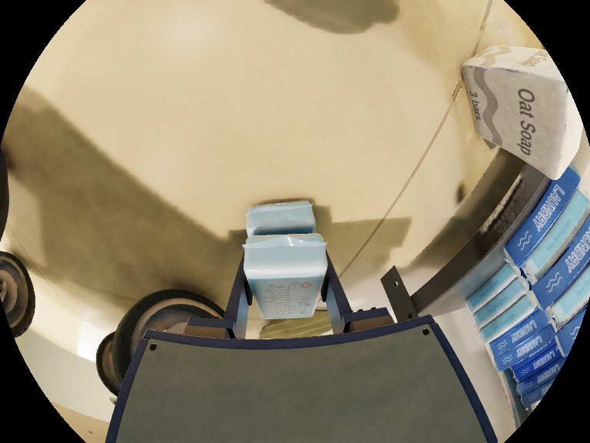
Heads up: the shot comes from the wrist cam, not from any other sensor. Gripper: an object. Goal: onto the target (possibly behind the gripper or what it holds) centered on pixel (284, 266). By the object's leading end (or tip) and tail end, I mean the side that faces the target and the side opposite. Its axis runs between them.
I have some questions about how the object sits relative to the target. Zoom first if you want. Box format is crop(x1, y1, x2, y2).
crop(190, 140, 360, 310)
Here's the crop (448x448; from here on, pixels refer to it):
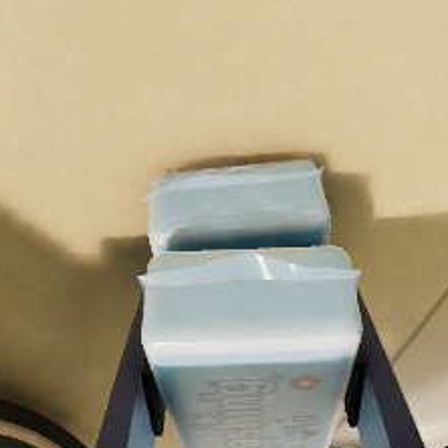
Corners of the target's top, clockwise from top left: [151, 239], [328, 219], [316, 392], [196, 407]
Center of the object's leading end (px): [251, 341]
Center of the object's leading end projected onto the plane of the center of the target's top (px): [249, 327]
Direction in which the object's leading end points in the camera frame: [-0.07, -0.72, 0.69]
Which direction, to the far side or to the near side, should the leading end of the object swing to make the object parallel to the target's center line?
Far side
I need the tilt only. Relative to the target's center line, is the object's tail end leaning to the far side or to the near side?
Far side
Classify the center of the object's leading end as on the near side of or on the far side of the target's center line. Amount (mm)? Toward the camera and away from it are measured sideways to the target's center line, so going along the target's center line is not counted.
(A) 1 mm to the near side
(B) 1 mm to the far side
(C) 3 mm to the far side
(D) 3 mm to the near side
D
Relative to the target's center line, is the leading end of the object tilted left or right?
Right
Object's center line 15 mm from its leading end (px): [253, 384]
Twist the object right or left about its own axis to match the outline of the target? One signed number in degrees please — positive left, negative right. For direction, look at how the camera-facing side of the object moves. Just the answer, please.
2
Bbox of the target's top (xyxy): [151, 219, 328, 407]
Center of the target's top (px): [250, 332]
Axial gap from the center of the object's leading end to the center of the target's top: 6 mm
